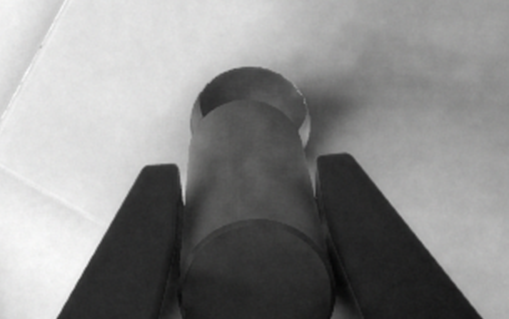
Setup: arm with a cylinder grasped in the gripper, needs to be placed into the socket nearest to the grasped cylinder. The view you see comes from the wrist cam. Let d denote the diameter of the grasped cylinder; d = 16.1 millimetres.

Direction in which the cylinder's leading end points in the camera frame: [0.01, -0.22, 0.98]
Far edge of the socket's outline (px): (242, 180)
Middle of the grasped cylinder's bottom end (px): (245, 154)
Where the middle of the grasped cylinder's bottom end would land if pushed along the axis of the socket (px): (247, 146)
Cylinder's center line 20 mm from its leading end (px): (249, 201)
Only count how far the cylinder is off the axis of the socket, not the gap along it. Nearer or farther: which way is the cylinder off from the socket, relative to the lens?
Farther
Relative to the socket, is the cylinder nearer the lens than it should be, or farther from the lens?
Farther
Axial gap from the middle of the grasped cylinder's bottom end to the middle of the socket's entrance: 4 mm
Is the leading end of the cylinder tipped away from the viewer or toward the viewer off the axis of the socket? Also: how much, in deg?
1° away
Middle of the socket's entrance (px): (250, 124)
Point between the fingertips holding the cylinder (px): (235, 191)
